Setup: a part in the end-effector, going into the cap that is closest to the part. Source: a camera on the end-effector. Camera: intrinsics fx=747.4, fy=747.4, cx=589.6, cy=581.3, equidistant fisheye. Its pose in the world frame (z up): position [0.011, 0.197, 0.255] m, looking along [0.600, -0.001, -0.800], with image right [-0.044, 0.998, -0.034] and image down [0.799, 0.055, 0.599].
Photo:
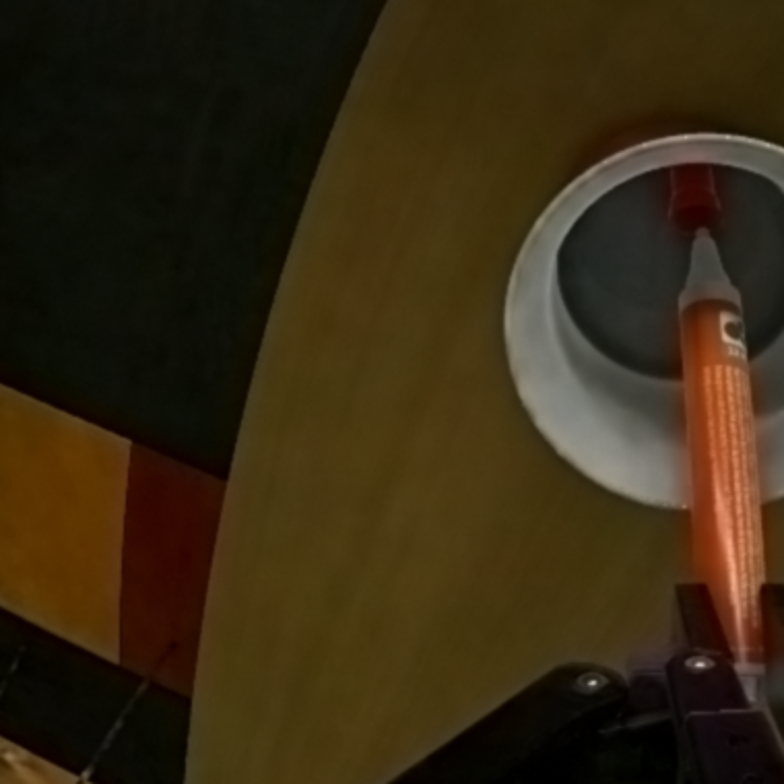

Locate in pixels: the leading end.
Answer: x=702, y=229
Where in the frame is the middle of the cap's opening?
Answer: x=695, y=218
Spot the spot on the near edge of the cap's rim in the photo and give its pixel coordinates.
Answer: x=694, y=204
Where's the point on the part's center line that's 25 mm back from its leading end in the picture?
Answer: x=709, y=299
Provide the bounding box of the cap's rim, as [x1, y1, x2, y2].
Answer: [673, 204, 717, 232]
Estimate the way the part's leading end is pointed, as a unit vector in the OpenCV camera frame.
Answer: [0.00, -0.97, 0.24]
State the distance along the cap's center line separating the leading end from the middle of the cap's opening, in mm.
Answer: 6 mm
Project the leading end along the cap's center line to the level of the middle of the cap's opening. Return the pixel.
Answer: x=700, y=213
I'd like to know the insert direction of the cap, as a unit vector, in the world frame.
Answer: [-0.65, -0.05, -0.76]
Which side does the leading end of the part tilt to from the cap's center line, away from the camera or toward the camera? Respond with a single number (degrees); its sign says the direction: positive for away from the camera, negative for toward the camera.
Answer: 1
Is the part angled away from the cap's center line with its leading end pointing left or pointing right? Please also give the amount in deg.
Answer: left, 1°
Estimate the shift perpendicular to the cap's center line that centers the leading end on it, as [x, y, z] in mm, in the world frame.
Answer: [1.8, -1.1, -1.5]
